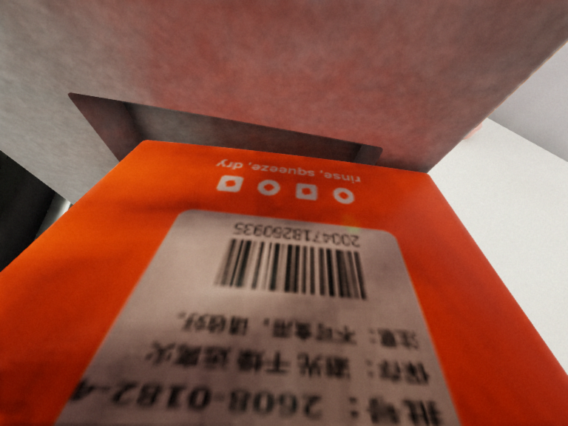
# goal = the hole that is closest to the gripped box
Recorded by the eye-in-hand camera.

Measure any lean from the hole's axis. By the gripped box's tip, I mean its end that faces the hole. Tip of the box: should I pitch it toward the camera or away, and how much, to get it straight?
Toward, 2°

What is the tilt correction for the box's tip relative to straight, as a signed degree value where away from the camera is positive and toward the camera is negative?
-2°

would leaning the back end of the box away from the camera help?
yes

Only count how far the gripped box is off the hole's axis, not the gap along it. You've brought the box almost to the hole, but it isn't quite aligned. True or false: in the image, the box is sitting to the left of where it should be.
False

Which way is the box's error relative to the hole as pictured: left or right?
Right

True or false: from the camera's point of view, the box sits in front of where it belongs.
False

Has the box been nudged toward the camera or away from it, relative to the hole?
Away from it

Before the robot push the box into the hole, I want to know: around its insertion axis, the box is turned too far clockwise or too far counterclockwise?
Too far counterclockwise

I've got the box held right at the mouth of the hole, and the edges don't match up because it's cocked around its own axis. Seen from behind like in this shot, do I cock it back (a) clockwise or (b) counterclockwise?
a

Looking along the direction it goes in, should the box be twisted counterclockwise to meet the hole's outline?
No.
